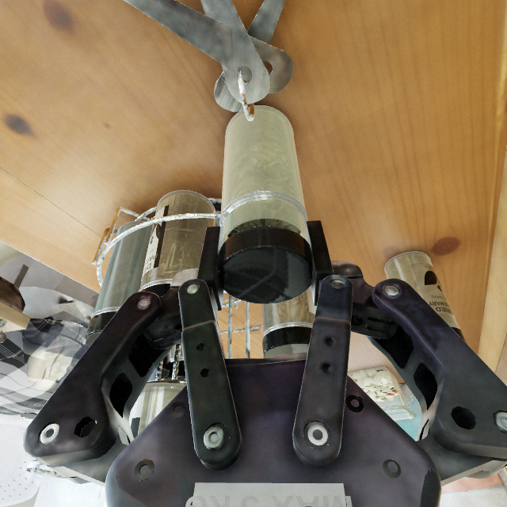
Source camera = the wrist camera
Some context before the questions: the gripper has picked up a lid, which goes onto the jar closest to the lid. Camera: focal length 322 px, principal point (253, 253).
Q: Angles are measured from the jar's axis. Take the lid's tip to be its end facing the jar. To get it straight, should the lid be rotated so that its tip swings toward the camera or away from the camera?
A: Toward the camera
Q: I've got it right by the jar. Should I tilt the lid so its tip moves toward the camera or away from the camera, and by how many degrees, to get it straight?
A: Tip toward the camera, 4°
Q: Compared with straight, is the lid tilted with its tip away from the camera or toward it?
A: It's tilted with its tip away from the camera.
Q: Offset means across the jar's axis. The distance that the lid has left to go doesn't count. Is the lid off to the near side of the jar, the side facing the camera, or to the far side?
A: far
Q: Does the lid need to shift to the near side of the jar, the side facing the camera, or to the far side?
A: near
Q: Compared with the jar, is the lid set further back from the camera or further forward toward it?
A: Further back
